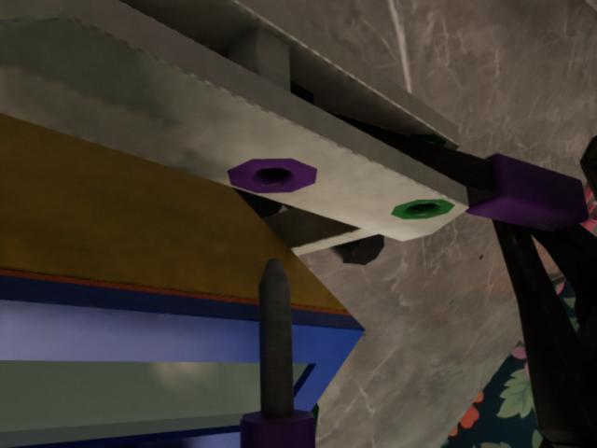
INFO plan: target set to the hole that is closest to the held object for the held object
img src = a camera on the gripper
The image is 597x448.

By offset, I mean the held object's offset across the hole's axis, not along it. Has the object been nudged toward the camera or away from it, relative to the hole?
Away from it

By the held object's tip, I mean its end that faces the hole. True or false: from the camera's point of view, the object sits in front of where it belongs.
False

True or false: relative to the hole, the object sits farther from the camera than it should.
True

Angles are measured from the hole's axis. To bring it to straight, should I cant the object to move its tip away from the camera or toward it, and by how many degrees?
Tip away from the camera, 8°

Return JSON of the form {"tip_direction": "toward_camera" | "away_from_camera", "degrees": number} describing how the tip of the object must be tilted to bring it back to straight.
{"tip_direction": "away_from_camera", "degrees": 8}

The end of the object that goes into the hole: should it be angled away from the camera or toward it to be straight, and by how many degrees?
Away from the camera, 8°
